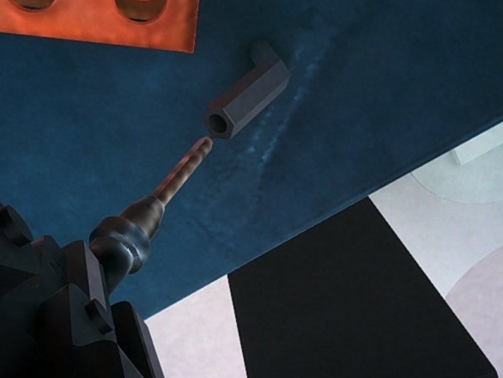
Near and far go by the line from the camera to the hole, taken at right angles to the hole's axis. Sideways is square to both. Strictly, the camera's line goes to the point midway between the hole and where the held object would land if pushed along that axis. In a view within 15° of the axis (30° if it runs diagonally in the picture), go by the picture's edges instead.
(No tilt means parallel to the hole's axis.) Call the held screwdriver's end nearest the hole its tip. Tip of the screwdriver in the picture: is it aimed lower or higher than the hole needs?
higher

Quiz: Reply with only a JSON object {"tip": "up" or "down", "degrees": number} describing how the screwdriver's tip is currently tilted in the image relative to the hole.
{"tip": "up", "degrees": 5}

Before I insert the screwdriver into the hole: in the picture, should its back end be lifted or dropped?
Lifted

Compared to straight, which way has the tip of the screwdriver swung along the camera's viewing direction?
Away from the camera

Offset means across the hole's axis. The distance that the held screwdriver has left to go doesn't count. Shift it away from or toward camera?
Away

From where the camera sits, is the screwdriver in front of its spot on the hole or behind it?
in front
